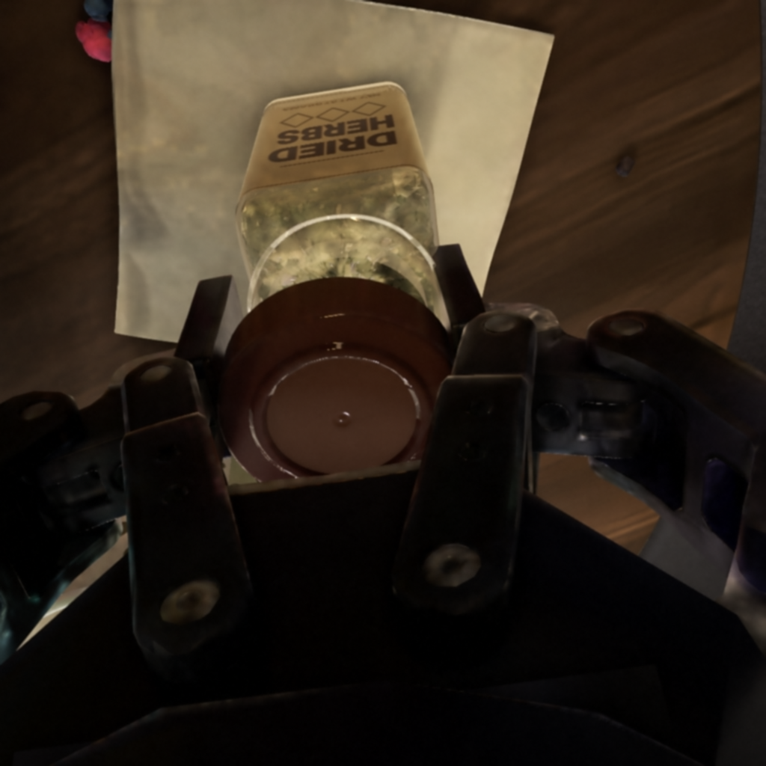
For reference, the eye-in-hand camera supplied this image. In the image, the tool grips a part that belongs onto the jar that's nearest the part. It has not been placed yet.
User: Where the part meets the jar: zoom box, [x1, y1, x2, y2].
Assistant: [150, 100, 600, 550]
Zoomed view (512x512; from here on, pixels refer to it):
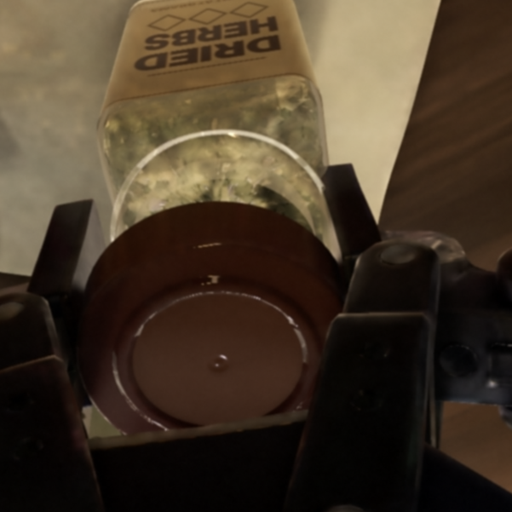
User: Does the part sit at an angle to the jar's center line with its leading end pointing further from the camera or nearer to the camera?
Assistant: Nearer
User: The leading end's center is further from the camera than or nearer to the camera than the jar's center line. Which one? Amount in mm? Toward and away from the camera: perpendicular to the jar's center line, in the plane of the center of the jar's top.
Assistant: 7 mm further
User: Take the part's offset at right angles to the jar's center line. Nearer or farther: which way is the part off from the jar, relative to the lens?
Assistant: Farther
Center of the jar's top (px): [225, 264]
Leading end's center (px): [217, 317]
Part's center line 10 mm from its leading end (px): [218, 354]
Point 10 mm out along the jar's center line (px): [225, 296]
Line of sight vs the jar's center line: 30.4°
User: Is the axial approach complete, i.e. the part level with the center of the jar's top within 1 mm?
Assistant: No
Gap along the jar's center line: 5 mm
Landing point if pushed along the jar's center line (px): [217, 301]
